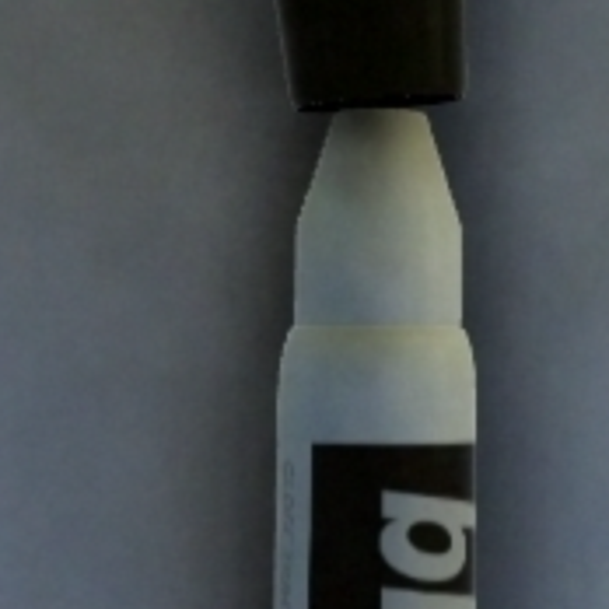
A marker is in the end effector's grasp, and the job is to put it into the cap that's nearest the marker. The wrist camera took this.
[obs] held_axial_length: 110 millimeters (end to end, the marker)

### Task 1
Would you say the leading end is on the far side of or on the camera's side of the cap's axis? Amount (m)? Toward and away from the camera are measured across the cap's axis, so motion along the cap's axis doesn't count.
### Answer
Can't tell exactly from this view: probably between 0.0080 m to the camera's side and 0.0070 m to the far side. A closer look or another angle would help.
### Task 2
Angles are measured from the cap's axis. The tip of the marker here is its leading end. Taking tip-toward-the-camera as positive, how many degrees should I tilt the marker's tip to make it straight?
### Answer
4 degrees
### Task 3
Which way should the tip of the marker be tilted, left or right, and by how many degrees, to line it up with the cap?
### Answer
Left, 5 degrees
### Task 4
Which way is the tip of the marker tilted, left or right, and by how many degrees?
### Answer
Right, 5 degrees
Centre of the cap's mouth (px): (379, 101)
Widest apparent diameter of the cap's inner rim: 169 px
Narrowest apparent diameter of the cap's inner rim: 14 px
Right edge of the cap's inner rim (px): (463, 94)
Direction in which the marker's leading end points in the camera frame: [0.01, -1.00, 0.04]
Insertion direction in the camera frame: [-0.08, -1.00, -0.03]
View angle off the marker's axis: 82°
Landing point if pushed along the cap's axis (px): (379, 102)
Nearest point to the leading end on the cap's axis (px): (380, 113)
